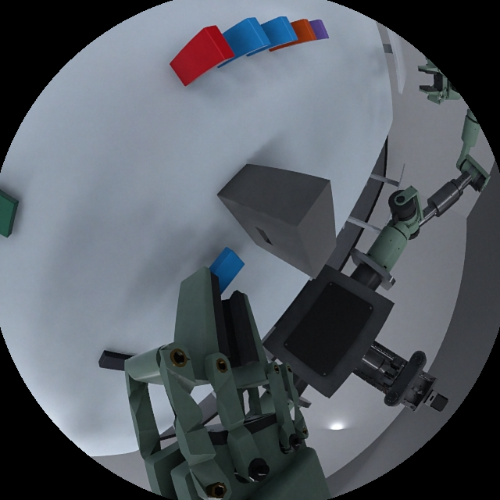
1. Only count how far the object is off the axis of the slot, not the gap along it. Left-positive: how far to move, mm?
-7.4 mm
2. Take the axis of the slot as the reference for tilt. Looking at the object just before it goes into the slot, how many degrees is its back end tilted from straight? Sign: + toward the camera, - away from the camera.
+4.0°
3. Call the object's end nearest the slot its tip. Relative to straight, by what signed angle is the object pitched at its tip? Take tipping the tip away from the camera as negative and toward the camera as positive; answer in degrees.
-4.0°
